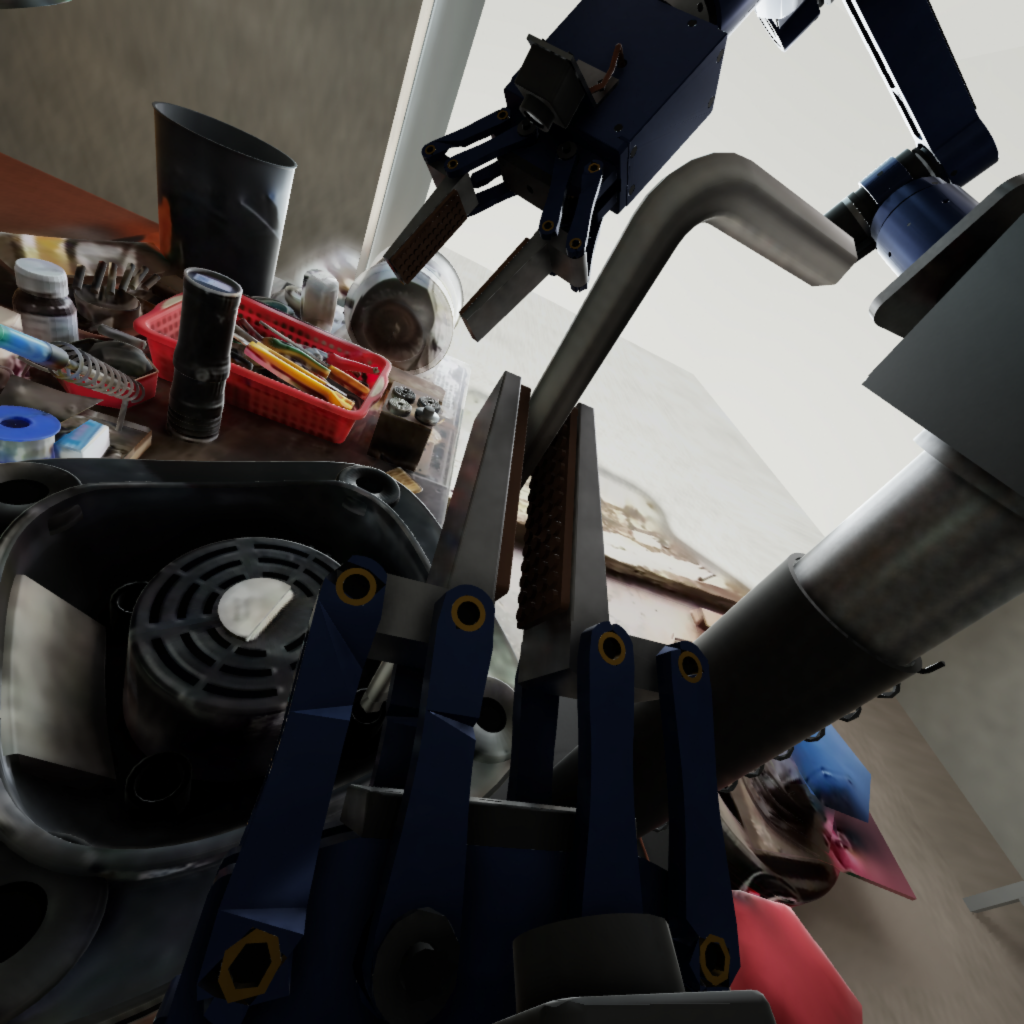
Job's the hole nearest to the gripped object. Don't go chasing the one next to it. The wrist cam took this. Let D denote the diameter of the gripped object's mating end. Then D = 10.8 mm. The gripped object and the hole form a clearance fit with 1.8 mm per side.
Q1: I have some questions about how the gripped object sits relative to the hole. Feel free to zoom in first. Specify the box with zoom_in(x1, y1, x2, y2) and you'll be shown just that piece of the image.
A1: zoom_in(320, 650, 420, 750)
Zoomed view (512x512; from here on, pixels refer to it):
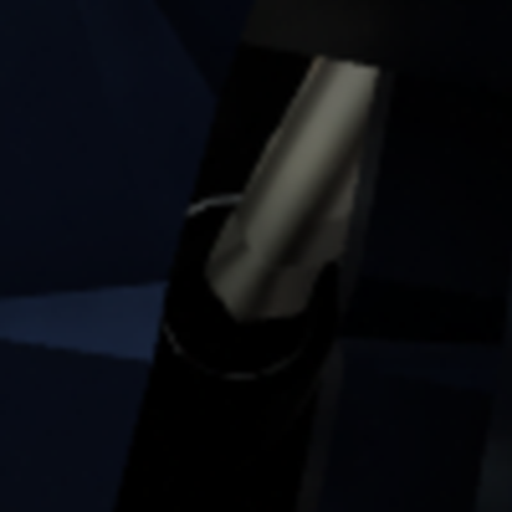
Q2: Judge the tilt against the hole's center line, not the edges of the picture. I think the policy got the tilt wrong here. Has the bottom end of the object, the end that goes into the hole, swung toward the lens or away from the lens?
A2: away
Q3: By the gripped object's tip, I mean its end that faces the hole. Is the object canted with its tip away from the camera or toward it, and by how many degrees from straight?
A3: Tip away from the camera, 5.0°
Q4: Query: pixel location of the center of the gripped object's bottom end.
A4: [254, 282]
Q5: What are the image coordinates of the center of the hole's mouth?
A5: [243, 294]
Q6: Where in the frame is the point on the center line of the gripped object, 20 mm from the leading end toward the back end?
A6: [310, 189]
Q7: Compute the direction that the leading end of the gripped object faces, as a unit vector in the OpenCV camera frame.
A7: [-0.43, 0.66, 0.62]
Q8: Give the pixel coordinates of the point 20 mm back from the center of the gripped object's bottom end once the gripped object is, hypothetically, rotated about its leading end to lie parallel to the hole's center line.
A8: [313, 169]
